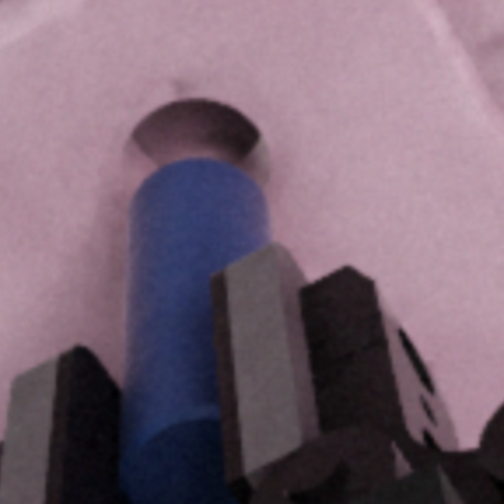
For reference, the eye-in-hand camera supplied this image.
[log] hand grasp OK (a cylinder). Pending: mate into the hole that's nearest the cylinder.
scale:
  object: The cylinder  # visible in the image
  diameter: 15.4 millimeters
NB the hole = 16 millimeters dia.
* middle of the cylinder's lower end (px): (198, 219)
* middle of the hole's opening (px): (195, 167)
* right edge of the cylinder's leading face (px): (270, 219)
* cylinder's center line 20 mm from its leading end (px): (201, 315)
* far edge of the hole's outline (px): (194, 232)
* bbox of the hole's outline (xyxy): [123, 100, 268, 231]
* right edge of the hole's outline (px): (269, 168)
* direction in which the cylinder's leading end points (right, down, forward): [0.00, -0.49, 0.87]
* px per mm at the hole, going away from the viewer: 8.2
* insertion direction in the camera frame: [0.02, -0.48, 0.88]
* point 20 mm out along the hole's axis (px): (194, 253)
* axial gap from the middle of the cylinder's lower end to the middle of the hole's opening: 8.8 mm
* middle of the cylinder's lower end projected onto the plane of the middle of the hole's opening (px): (199, 182)
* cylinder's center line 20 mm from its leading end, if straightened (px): (197, 312)
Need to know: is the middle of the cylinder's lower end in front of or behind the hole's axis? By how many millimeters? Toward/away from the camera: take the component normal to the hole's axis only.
1.8 mm behind
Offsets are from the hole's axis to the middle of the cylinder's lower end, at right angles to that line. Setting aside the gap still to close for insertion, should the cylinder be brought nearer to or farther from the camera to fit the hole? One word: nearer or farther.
nearer
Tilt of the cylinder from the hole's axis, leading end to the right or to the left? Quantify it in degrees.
1° left
